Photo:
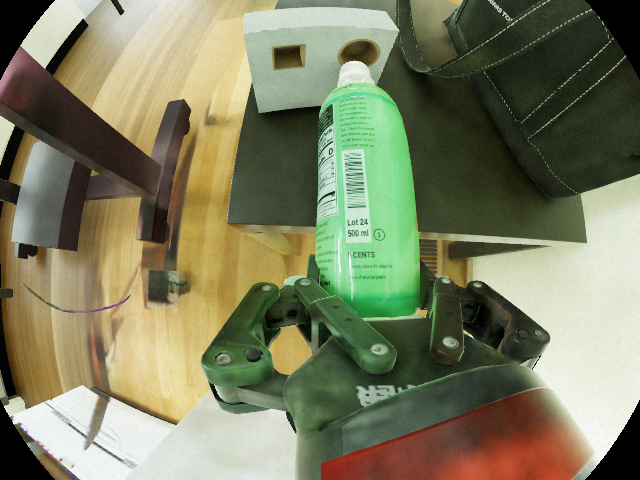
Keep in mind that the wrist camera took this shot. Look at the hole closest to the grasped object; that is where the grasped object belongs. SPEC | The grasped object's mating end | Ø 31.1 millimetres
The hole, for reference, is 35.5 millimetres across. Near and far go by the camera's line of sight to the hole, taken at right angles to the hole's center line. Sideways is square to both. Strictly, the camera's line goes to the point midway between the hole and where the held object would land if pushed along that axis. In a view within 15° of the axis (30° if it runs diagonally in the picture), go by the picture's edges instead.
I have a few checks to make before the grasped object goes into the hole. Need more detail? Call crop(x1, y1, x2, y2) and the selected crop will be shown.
crop(270, 30, 440, 200)
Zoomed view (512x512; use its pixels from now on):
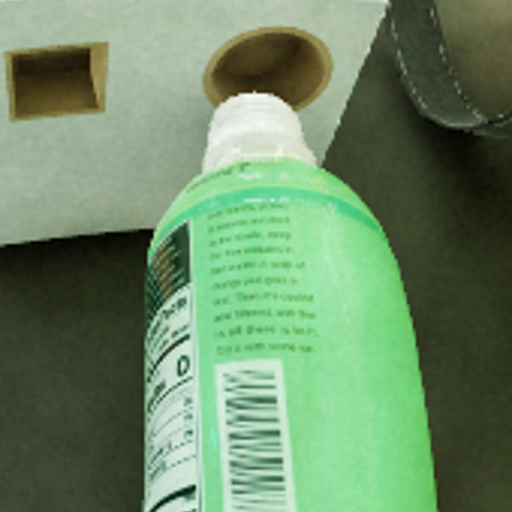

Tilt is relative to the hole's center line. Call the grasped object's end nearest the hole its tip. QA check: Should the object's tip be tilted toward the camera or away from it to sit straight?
The tip should be tilted 6° toward the camera.

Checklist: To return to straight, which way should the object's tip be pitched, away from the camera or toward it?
The tip should be pitched 6° toward the camera.

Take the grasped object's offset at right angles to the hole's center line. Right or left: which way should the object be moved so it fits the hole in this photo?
right

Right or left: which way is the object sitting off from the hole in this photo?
left

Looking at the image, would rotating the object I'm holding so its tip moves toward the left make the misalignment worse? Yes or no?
No

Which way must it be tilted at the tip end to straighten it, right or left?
left

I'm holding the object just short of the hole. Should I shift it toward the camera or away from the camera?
I should shift it toward the camera.

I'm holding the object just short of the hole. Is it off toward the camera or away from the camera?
It's off away from the camera.

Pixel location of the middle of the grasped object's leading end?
[253, 122]

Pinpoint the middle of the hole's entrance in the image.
[268, 75]

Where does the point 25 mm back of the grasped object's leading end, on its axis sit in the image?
[259, 176]

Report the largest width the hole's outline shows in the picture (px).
115

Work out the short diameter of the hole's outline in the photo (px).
80

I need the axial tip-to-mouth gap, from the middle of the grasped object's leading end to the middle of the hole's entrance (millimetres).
11.6

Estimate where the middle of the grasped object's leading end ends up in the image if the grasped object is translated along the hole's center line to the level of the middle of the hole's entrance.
[244, 98]

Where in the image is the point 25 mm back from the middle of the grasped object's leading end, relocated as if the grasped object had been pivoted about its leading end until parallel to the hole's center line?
[274, 178]
